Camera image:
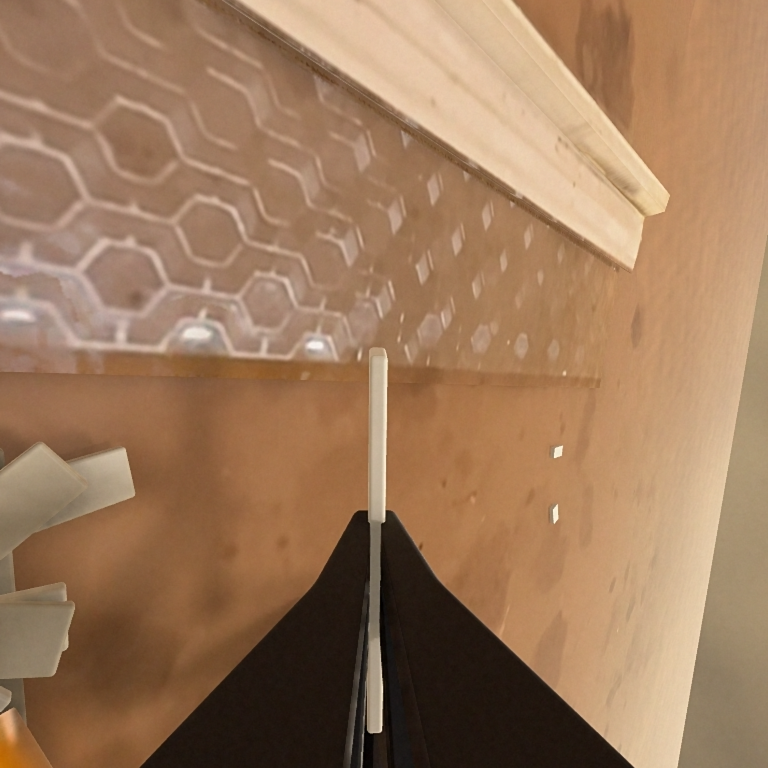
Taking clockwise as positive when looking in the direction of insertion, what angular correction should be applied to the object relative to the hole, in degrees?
-10°
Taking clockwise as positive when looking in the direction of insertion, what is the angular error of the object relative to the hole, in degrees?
10°
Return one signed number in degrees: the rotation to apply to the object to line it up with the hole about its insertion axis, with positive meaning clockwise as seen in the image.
-10
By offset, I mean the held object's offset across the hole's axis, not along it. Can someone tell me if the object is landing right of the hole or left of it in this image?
It's landing right of it.
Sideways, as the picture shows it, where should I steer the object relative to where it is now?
Further left
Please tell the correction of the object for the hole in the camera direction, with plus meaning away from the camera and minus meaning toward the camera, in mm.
-2.9 mm
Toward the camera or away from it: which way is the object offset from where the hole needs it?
Away
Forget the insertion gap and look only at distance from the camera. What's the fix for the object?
Move it toward the camera.
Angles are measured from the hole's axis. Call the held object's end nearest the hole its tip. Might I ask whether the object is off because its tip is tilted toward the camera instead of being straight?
No
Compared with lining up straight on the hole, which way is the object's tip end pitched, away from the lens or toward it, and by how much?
Away from the lens, 3°
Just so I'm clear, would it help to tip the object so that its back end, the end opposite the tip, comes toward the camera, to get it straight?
No
